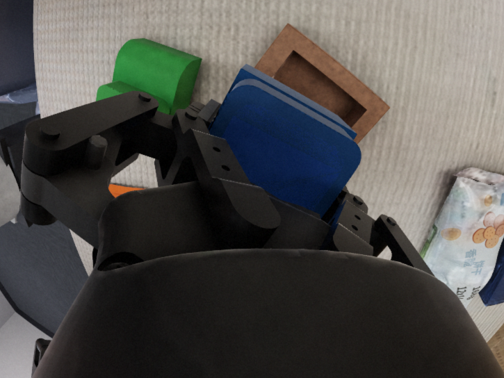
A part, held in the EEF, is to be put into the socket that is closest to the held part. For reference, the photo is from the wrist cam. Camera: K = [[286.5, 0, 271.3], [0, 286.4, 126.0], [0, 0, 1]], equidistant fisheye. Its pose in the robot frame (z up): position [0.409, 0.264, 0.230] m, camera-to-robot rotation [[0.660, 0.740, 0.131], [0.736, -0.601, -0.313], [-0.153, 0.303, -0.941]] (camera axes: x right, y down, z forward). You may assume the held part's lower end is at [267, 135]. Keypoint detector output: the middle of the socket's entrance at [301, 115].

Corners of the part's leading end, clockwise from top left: [245, 63], [338, 115], [285, 197], [198, 154]
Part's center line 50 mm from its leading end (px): [268, 170]
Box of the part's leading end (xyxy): [198, 63, 338, 197]
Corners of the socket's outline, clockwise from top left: [293, 49], [367, 109], [308, 174], [238, 121]
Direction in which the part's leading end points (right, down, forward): [-0.03, -0.27, 0.96]
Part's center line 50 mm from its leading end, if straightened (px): [247, 173]
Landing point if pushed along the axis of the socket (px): [274, 120]

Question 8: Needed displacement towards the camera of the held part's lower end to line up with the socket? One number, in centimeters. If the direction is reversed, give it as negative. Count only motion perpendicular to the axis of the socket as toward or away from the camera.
0.96

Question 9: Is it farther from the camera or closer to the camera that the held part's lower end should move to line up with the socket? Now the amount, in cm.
Closer, 0.96 cm

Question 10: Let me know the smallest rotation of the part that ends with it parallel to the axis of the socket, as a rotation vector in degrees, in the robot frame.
[9, -6, 0]

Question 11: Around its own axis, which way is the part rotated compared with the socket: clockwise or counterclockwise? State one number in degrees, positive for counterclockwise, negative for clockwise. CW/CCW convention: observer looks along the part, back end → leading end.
7.5

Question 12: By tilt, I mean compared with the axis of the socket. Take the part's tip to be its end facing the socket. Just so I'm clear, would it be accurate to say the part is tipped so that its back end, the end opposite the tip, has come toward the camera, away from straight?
Yes

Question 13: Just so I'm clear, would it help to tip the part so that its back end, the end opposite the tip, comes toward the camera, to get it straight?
No

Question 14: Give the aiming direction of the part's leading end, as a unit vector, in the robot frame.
[-0.10, -0.16, -0.98]

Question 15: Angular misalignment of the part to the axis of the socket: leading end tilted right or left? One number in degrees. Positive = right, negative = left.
-9.4

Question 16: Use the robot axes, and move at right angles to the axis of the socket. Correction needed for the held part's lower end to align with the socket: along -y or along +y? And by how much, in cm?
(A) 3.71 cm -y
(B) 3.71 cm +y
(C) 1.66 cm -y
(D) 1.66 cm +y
D
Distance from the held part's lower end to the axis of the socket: 1.91 cm
